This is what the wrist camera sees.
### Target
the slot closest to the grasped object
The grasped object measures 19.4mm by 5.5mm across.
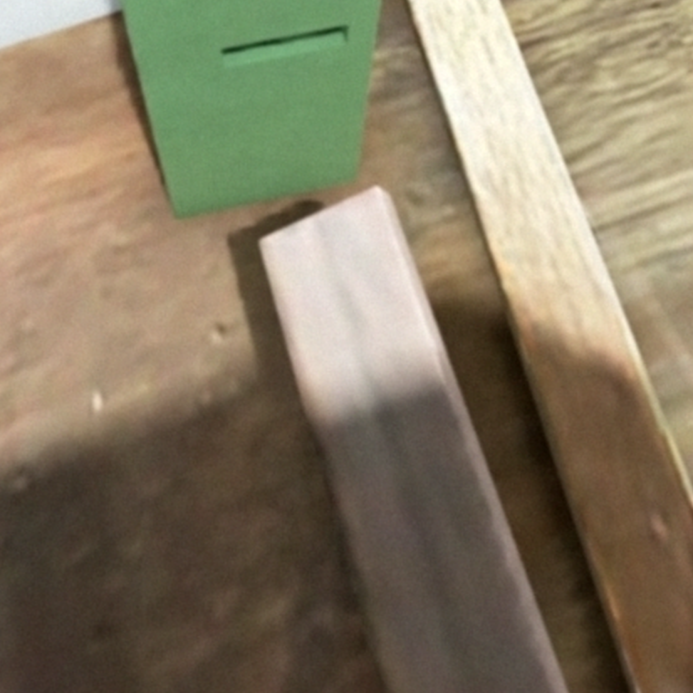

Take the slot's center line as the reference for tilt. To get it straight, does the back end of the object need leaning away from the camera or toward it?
Toward the camera
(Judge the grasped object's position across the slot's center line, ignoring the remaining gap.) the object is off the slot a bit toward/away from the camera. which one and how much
away, 3.0 mm
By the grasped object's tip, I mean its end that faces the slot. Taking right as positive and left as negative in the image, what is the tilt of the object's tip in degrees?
-4°
